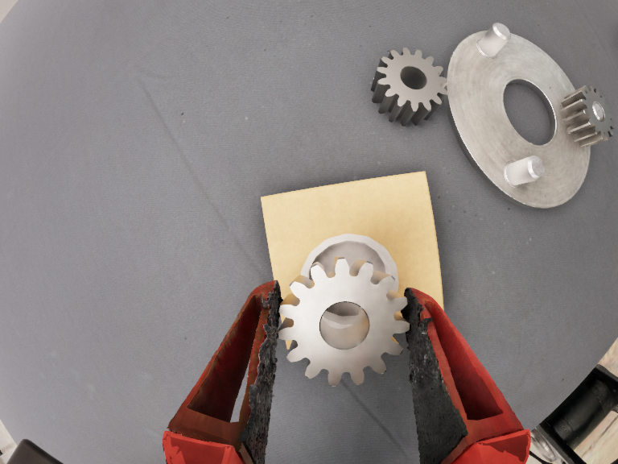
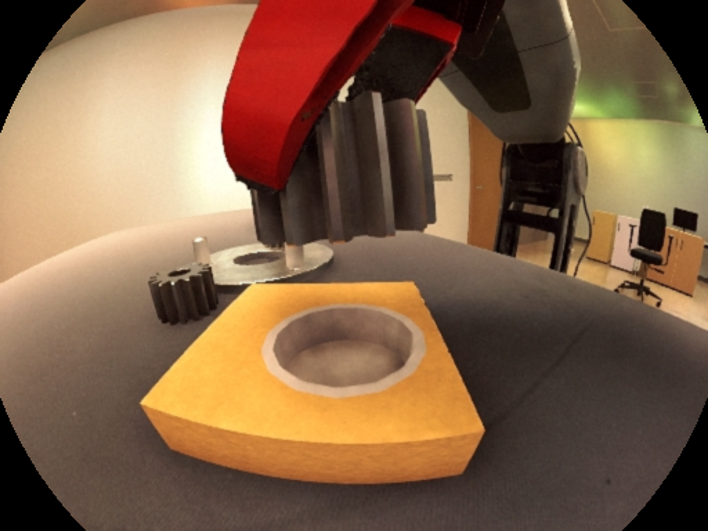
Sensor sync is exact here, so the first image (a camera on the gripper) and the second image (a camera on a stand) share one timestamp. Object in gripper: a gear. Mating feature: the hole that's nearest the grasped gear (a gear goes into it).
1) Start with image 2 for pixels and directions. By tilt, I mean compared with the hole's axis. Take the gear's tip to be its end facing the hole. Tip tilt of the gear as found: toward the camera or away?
As found, the tip is tilted 2° toward the camera.
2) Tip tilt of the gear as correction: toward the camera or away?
As correction, the tip should be tilted 2° away from the camera.
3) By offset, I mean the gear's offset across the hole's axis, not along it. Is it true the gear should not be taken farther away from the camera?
No
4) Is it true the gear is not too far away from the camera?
Yes
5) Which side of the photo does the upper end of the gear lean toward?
The left.
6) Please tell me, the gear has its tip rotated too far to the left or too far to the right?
Too far to the right.
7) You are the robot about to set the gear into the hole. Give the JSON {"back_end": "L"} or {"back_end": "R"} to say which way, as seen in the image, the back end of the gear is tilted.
{"back_end": "L"}
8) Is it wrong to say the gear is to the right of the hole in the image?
No
